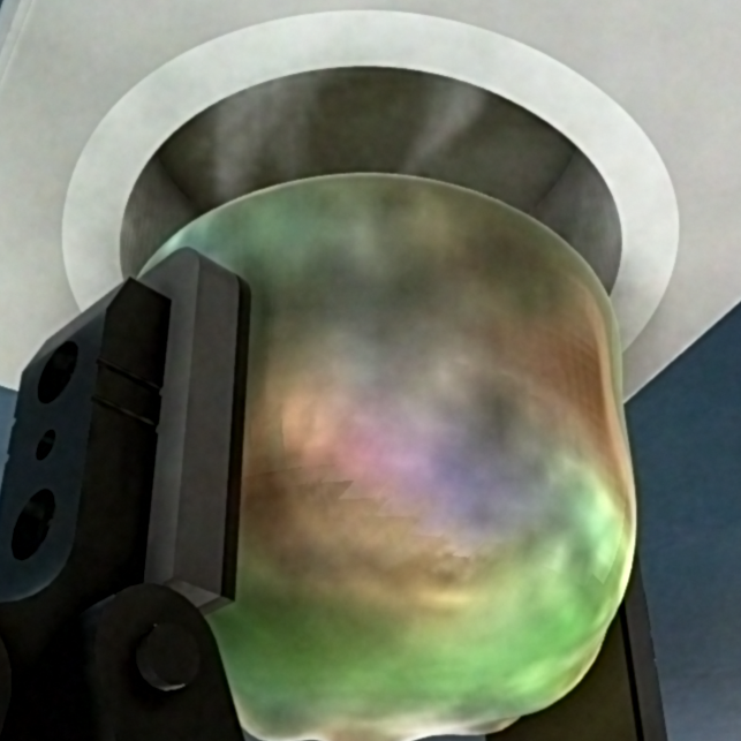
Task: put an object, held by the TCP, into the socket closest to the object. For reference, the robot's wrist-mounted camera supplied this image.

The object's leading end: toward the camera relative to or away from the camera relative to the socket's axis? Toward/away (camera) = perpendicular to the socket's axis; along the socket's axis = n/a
away

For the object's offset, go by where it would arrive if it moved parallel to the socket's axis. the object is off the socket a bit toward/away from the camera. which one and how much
away, 6.3 mm

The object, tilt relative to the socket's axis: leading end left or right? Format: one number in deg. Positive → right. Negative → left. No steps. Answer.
0

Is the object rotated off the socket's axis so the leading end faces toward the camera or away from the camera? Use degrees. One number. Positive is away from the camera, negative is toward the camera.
-4

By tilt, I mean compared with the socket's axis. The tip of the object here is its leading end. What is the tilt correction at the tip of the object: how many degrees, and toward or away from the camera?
4° away from the camera

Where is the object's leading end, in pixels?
(366, 333)

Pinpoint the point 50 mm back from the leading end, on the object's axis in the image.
(375, 712)

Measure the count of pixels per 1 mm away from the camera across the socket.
5.6

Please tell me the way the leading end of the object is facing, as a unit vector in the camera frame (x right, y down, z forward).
[-0.02, -0.82, 0.57]

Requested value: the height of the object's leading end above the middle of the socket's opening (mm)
4.9 mm
